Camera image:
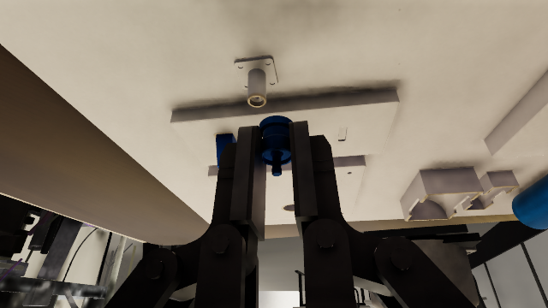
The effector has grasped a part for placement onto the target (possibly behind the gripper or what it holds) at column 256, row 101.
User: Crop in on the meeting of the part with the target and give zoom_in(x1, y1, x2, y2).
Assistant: zoom_in(200, 70, 330, 200)
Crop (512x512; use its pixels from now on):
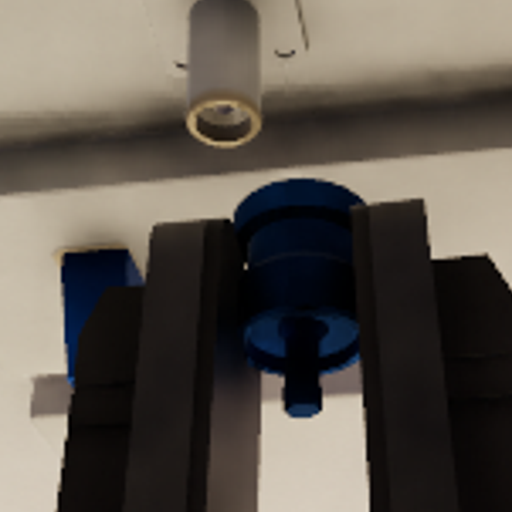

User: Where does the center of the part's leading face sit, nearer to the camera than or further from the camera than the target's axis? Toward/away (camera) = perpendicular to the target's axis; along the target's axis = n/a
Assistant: nearer

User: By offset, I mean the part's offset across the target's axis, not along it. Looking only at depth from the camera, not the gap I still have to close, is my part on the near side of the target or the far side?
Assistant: It's on the near side.
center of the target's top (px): (223, 124)
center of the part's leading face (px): (302, 216)
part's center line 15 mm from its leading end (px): (303, 345)
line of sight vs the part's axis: 54°
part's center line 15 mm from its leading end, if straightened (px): (304, 346)
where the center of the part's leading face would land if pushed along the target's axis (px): (301, 113)
